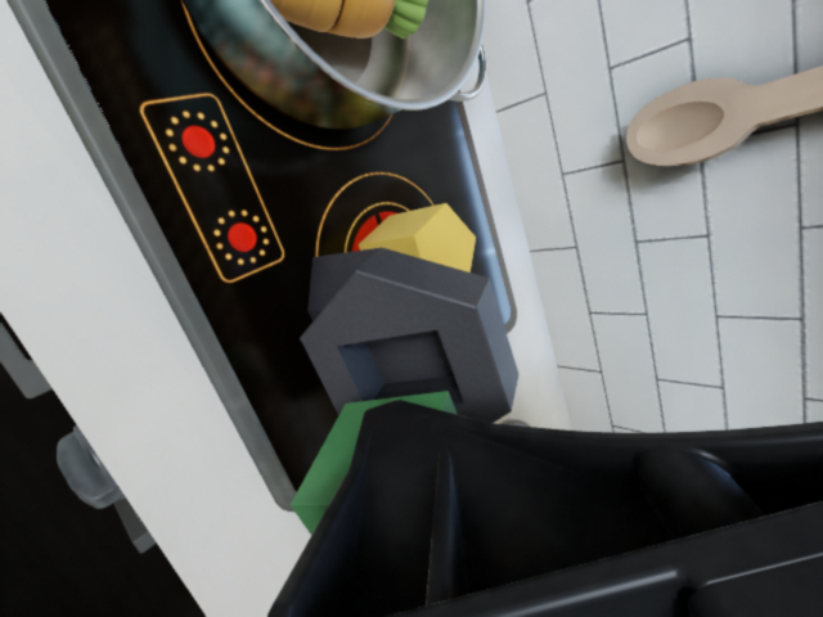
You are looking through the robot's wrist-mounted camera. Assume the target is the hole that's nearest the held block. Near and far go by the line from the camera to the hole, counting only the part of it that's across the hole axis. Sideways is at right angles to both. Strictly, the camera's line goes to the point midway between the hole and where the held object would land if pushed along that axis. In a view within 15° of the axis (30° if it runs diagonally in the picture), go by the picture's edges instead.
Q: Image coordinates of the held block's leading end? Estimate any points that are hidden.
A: [408, 427]
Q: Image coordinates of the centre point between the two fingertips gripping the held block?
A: [400, 437]
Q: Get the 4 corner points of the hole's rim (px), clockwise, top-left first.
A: [336, 346], [437, 329], [464, 402], [367, 410]
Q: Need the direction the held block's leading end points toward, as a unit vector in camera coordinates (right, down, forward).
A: [0.25, -0.50, 0.83]
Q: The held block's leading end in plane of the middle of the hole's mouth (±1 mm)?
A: No
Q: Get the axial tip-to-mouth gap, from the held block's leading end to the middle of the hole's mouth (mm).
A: 14.0
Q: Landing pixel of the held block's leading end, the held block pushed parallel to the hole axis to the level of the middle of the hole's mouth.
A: [421, 400]
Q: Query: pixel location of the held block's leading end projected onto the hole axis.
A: [383, 398]
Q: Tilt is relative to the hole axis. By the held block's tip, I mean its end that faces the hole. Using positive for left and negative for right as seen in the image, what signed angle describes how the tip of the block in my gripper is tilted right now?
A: 5°
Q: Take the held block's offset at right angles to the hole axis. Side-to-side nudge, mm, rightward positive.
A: -11.5 mm
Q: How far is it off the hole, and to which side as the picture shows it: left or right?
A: 11.5 mm to the right
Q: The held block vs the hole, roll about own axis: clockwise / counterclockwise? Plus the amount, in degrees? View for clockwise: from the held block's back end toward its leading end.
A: 1° clockwise
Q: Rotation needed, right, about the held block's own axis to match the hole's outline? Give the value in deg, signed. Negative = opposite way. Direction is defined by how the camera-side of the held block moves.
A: -1
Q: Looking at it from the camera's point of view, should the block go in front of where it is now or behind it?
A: front
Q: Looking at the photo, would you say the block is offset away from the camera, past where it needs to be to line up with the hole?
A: Yes
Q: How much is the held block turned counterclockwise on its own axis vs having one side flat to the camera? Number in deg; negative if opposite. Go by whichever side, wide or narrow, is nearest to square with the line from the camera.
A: 35
